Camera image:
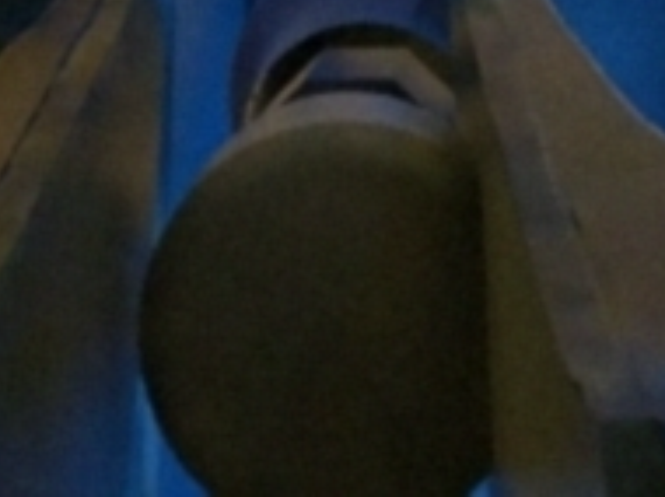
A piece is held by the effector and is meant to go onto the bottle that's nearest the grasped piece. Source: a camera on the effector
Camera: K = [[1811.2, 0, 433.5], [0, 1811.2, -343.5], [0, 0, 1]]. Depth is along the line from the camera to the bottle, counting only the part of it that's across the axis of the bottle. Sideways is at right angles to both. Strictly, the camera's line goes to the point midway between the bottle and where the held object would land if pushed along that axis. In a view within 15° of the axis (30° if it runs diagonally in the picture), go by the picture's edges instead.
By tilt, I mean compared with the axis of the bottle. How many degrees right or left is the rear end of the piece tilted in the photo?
3° right.

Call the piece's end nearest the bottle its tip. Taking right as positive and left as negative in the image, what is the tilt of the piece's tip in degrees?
-3°

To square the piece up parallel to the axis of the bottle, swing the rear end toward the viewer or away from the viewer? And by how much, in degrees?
away, 7 degrees

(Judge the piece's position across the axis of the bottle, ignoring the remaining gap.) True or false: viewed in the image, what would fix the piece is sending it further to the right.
False

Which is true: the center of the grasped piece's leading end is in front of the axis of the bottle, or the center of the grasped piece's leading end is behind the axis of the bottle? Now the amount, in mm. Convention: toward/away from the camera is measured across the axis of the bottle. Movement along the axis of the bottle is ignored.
in front, 1.4 mm

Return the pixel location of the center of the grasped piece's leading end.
(347, 273)

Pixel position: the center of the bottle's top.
(350, 188)

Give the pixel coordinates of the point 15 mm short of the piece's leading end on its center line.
(342, 319)

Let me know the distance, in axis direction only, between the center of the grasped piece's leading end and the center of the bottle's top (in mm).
27.0 mm

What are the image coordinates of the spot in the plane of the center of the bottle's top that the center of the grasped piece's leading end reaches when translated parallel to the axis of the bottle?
(378, 183)

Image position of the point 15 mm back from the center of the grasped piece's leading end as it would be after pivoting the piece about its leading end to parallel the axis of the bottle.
(324, 340)
